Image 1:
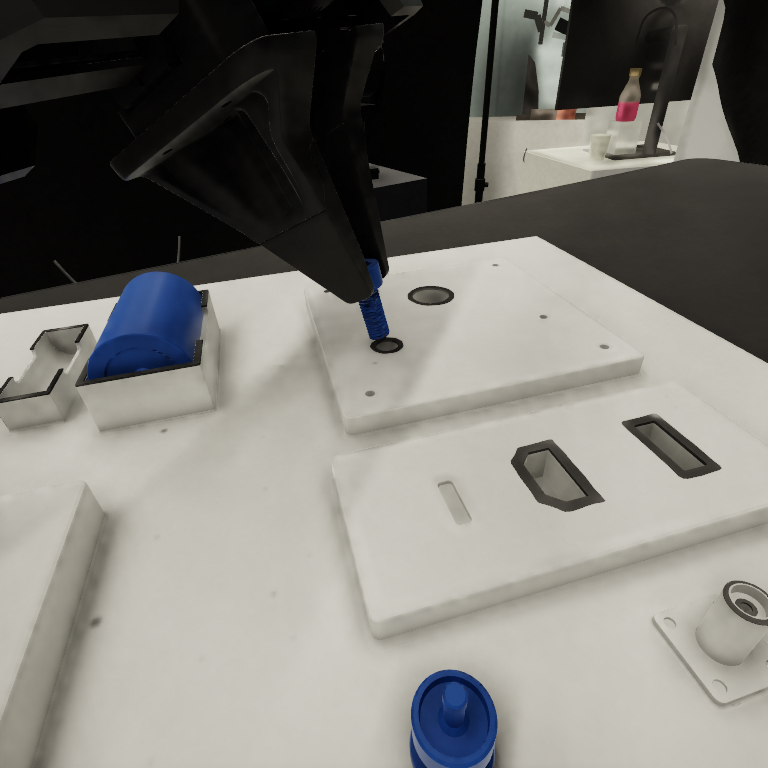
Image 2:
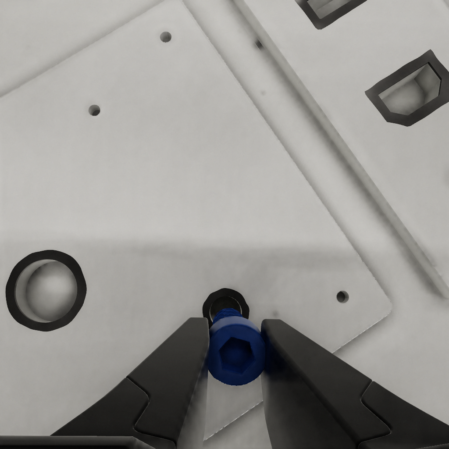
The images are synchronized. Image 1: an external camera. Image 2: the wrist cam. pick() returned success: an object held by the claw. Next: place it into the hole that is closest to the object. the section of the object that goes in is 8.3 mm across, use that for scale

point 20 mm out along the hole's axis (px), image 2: (226, 314)
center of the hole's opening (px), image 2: (225, 312)
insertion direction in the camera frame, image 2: [0.00, 0.15, 0.99]
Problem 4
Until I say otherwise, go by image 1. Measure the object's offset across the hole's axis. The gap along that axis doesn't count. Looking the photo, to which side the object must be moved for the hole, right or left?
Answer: Right
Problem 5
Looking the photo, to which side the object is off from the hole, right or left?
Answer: Left
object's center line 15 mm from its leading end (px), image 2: (232, 337)
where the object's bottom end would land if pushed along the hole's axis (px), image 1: (380, 345)
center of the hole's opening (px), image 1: (386, 345)
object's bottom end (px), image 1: (379, 335)
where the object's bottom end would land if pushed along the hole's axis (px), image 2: (228, 322)
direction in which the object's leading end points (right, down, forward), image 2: [-0.06, -0.03, 1.00]
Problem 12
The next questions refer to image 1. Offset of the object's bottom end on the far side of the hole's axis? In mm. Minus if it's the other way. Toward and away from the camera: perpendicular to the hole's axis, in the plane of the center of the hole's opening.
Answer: 0.2
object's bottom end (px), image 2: (228, 323)
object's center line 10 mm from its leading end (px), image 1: (373, 312)
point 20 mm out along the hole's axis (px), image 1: (384, 298)
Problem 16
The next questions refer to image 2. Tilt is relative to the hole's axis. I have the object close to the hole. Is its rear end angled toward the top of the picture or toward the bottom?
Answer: Bottom
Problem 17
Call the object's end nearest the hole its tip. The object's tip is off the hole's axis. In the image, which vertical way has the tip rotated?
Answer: Up
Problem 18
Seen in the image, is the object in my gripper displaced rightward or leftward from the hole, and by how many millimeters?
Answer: Rightward, 0.7 mm
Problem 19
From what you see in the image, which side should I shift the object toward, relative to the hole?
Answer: The left
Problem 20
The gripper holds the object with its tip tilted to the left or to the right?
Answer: The tip is tilted to the left.
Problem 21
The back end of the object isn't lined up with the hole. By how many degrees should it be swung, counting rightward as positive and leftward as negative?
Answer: -3°
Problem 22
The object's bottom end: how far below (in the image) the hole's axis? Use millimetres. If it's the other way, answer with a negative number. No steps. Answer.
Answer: 2.5
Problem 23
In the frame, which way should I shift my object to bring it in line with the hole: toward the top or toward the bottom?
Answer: top
